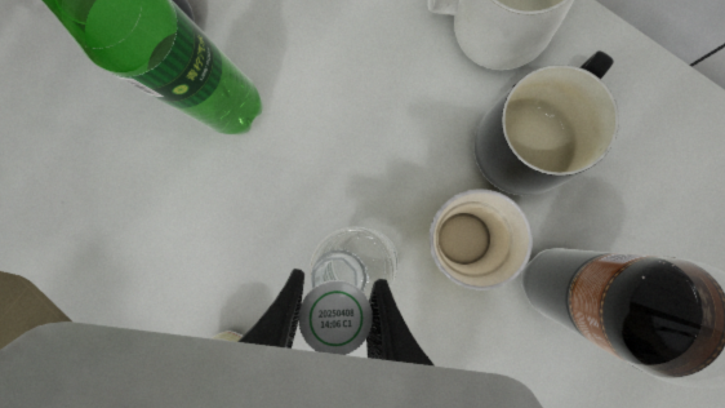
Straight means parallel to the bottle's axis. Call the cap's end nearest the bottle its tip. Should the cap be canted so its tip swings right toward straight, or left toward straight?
Right

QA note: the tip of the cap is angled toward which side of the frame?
Left

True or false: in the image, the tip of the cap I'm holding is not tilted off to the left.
False

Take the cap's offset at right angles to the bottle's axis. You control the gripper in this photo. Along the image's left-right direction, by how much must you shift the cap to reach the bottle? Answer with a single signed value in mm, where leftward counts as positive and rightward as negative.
+5.7 mm

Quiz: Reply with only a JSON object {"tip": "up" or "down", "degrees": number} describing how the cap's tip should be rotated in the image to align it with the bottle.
{"tip": "up", "degrees": 7}

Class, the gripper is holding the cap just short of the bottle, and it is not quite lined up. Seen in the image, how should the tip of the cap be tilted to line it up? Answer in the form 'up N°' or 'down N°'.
up 7°

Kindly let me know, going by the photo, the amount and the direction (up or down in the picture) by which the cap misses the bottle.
Down, 12.1 mm

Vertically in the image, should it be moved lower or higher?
Higher

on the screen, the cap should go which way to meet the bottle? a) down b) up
b
